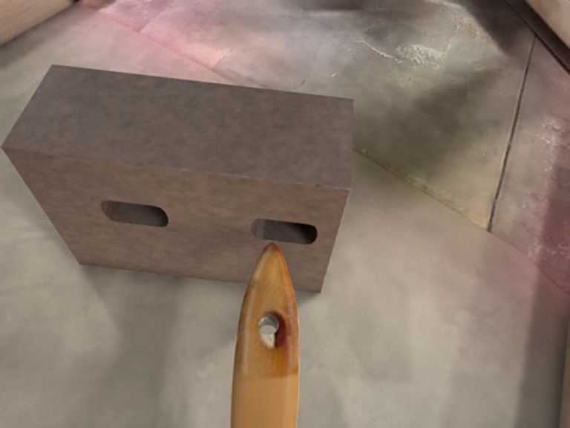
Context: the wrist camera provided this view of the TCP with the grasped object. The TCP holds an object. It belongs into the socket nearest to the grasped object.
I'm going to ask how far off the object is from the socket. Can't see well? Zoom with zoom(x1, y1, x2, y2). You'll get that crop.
zoom(130, 148, 410, 428)
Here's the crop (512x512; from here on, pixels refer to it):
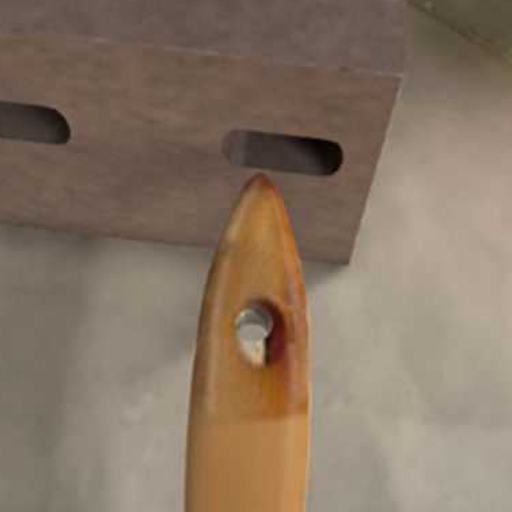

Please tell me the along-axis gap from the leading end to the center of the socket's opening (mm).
7.2

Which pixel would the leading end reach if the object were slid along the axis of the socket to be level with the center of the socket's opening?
(264, 145)

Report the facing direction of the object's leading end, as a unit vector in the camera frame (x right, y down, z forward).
[0.03, -0.83, 0.56]

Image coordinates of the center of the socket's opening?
(282, 153)

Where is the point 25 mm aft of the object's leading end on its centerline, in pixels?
(254, 295)

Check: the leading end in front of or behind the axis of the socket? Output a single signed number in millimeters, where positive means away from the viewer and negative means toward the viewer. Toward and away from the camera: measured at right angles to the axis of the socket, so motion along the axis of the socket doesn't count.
-2.2

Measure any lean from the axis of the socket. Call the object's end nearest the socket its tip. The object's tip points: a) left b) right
a

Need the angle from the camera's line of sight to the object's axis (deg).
60
